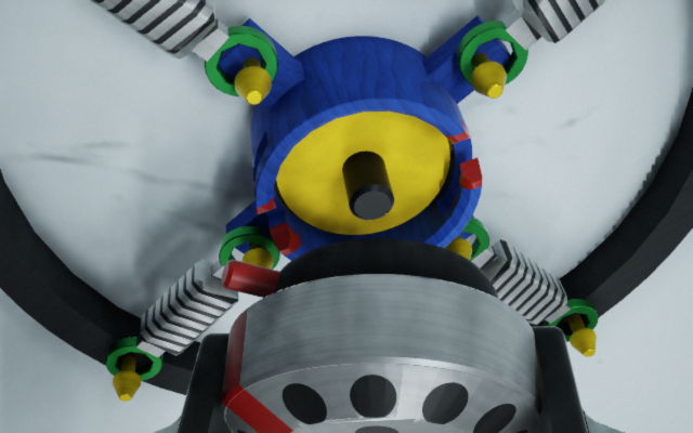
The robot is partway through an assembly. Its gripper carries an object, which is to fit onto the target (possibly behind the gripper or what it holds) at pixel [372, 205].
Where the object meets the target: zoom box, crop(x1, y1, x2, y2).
crop(160, 43, 550, 433)
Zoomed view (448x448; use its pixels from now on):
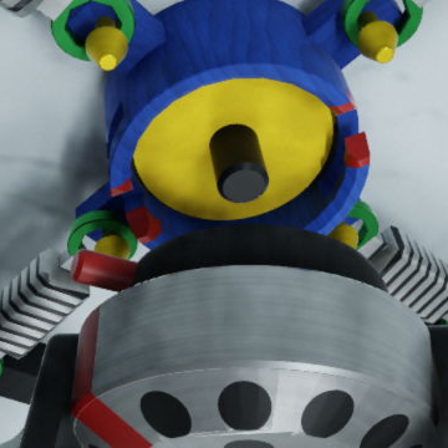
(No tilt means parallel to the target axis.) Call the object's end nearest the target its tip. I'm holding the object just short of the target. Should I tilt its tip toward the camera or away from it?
Away from the camera.
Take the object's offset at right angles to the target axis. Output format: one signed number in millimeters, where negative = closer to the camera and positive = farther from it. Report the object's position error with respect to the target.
-9
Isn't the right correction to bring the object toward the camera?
No
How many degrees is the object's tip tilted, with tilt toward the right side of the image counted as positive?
11°
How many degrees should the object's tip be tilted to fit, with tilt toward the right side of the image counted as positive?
-11°
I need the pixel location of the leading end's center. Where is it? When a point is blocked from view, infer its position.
[254, 288]
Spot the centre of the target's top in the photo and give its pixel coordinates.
[243, 186]
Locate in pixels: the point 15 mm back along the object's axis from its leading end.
[253, 362]
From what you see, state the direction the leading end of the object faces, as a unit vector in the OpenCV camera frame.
[0.03, -0.83, 0.55]
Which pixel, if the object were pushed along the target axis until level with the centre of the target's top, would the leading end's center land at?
[225, 157]
